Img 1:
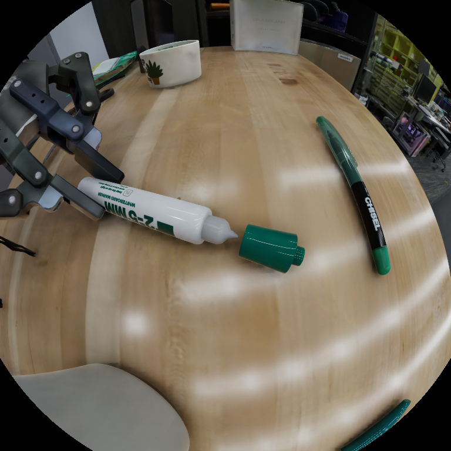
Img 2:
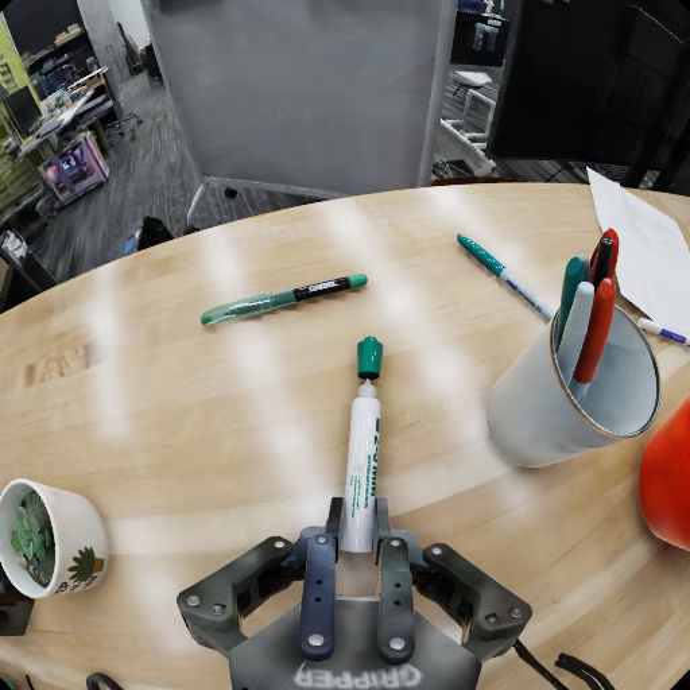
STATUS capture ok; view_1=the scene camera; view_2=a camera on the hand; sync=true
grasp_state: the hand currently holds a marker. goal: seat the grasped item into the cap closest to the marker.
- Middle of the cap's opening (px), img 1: (243, 240)
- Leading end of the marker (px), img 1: (237, 236)
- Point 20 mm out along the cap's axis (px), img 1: (201, 227)
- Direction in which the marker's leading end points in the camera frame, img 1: [0.95, 0.28, -0.17]
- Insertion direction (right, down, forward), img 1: [0.94, 0.28, -0.17]
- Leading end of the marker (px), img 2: (368, 378)
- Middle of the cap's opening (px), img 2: (368, 375)
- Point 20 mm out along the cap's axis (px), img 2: (366, 405)
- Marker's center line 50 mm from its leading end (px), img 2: (363, 456)
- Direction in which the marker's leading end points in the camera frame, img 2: [0.08, -0.88, 0.47]
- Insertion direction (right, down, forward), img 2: [0.08, -0.88, 0.46]
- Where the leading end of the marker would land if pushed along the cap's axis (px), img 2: (368, 375)
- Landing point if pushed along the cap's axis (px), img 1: (243, 238)
